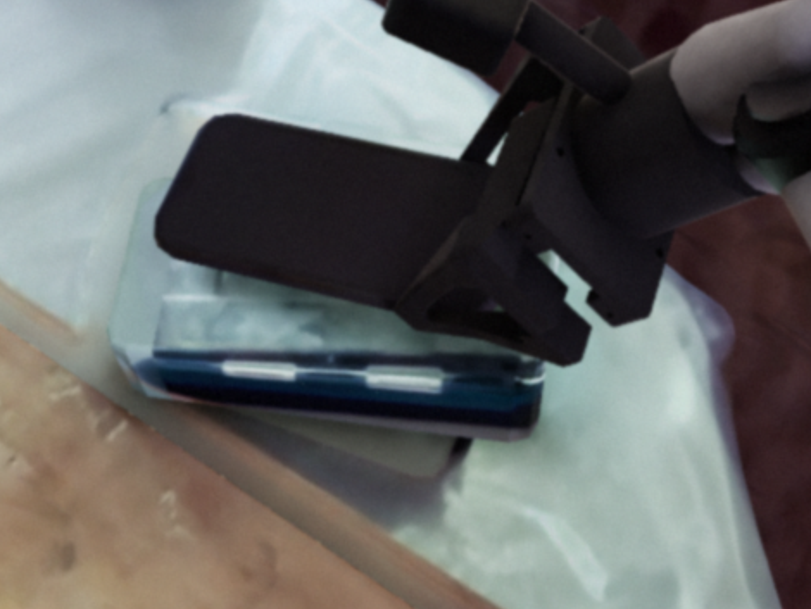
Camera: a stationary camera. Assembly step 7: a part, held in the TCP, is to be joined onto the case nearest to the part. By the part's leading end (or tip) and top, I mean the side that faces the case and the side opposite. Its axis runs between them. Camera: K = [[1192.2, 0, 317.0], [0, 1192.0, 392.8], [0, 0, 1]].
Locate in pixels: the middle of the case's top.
x=332, y=276
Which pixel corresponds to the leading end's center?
x=344, y=220
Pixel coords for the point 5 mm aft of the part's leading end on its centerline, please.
x=342, y=213
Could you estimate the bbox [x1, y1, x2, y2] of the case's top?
[112, 176, 558, 391]
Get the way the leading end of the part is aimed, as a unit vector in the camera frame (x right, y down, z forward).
[0.13, 0.46, 0.88]
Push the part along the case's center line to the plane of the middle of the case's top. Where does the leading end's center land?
x=349, y=257
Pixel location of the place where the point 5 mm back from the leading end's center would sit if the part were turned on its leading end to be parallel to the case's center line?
x=343, y=213
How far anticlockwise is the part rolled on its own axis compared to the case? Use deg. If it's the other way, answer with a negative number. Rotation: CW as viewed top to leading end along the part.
-13
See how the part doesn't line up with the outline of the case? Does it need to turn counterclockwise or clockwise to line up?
counterclockwise
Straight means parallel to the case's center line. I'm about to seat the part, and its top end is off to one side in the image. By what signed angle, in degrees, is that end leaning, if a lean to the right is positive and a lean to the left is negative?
-2°
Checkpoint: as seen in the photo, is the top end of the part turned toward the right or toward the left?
left
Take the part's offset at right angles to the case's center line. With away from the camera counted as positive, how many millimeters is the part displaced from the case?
8.4 mm
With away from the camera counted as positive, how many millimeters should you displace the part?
-8.4 mm
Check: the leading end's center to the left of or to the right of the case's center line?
right
